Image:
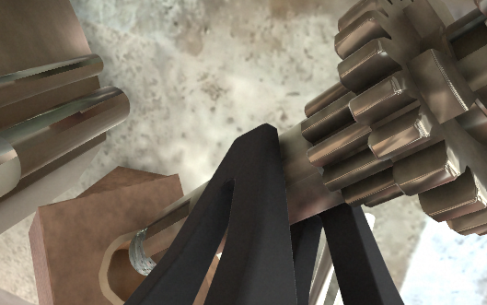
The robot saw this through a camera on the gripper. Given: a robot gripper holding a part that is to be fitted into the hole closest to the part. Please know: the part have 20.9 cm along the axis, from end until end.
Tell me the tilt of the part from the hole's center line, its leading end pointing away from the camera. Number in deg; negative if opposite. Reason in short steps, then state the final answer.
Leading end at [149, 251]
50 mm back along its center line: [225, 211]
If it were straight, that would be at [200, 226]
The difference has a component of 30.3 px away from the camera
At about 3.2 px/mm, that's 30.3 / 3.2 = 9.5 mm
Its back end leans asin(9.5 / 50) = 11° that way, so its leading end points toward the camera
Final answer: -11

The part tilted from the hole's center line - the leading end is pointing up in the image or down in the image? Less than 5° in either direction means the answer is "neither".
neither

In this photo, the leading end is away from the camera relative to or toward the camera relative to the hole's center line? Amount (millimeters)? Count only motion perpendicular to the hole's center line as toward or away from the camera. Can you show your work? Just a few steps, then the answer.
Leading end at [149, 251], hole at [139, 269]
Gap along the axis ≈ 2.2 mm
Pushed straight in, it lands at [147, 252]
Its miss has a component of 13.2 px away from the camera
Scale that way ≈ 2.83 px/mm
Offset = 13.2 / 2.83 = 4.7 mm
Final answer: away, 4.7 mm

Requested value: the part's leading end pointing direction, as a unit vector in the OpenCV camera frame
[-0.63, 0.49, 0.61]
